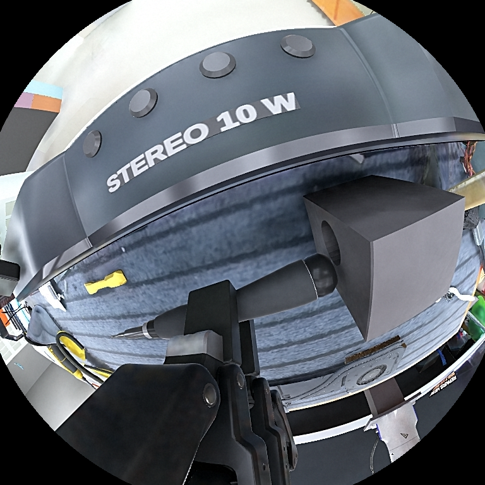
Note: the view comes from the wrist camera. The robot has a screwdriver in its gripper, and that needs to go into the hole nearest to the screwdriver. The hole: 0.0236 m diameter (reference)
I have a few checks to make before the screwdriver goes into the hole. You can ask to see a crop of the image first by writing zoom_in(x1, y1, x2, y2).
zoom_in(210, 170, 410, 370)
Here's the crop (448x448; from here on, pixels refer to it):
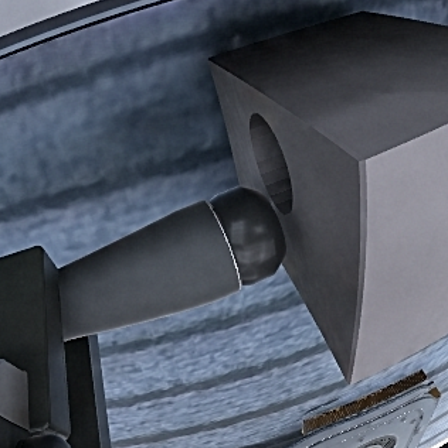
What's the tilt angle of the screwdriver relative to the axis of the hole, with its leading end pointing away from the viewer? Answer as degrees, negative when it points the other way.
3
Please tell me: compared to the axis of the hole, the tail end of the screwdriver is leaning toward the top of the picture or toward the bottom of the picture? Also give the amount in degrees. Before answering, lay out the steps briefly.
Leading end at (275, 221)
30 mm back along its center line: (146, 275)
If it were straight, that would be at (143, 265)
The difference has a component of 10.1 px toward the bottom of the picture
At about 4.62 px/mm, that's 10.1 / 4.62 = 2.2 mm
Its tail end leans asin(2.2 / 30) = 4° that way, so its leading end points toward the top of the picture
Answer: Down, 4°
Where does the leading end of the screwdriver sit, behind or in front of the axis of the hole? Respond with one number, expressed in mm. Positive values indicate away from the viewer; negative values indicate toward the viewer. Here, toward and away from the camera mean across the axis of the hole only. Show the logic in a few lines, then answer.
Leading end at (275, 221), hole at (270, 164)
Gap along the axis ≈ 3.2 mm
Pushed straight in, it lands at (288, 216)
Its miss has a component of 1.4 px toward the viewer
Scale that way ≈ 1.2 px/mm
Offset = 1.4 / 1.2 = 1.2 mm
Answer: -1.2
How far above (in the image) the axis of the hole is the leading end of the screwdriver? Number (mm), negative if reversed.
-12.1
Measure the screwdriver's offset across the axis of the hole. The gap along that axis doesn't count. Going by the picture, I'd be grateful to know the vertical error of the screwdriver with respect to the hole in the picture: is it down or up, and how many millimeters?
Down, 12.1 mm
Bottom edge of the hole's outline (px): (287, 215)
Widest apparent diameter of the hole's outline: 108 px
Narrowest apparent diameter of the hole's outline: 28 px
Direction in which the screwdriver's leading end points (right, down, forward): [0.92, -0.38, -0.12]
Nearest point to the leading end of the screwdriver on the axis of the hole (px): (257, 169)
